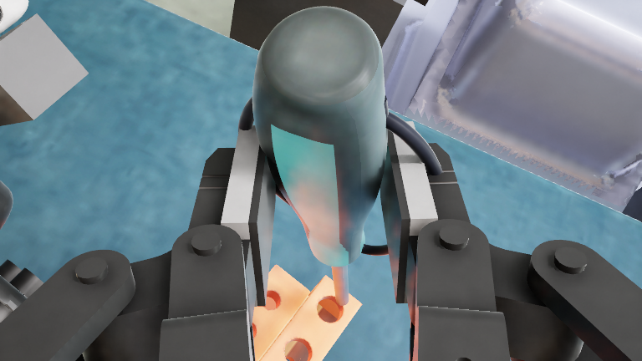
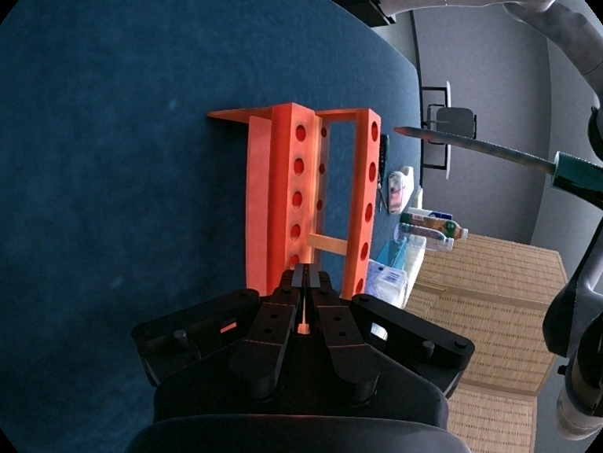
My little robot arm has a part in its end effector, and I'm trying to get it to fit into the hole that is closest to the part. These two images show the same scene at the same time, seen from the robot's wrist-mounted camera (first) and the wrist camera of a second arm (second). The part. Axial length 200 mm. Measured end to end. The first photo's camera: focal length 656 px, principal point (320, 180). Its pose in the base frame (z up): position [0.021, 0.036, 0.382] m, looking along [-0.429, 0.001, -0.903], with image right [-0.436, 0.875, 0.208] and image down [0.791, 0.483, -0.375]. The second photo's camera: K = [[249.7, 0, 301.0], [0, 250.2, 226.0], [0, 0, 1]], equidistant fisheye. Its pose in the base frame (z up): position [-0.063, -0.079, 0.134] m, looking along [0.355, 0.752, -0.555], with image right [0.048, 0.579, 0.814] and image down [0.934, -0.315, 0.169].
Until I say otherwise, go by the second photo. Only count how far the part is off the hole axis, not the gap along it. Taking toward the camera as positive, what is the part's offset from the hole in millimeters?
-3 mm
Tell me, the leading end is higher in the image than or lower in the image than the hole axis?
higher
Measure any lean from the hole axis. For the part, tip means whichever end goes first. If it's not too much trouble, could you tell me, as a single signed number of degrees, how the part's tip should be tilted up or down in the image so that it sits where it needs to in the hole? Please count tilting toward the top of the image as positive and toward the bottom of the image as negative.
-5.8°
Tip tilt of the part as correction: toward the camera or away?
As correction, the tip should be tilted 13.8° toward the camera.
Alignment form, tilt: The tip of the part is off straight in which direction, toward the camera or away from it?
The tip is off straight by 13.8° away from the camera.
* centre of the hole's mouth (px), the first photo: (330, 309)
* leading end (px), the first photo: (342, 303)
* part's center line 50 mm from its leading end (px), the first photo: (340, 275)
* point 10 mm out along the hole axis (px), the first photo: (335, 304)
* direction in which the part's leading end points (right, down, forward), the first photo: [0.05, 0.39, 0.92]
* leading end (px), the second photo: (394, 129)
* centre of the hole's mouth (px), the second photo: (374, 131)
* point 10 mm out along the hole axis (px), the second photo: (390, 132)
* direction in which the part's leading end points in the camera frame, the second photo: [-0.66, -0.34, 0.68]
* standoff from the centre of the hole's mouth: 11 mm
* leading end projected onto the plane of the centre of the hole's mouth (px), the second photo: (376, 128)
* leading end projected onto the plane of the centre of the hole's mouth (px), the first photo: (337, 308)
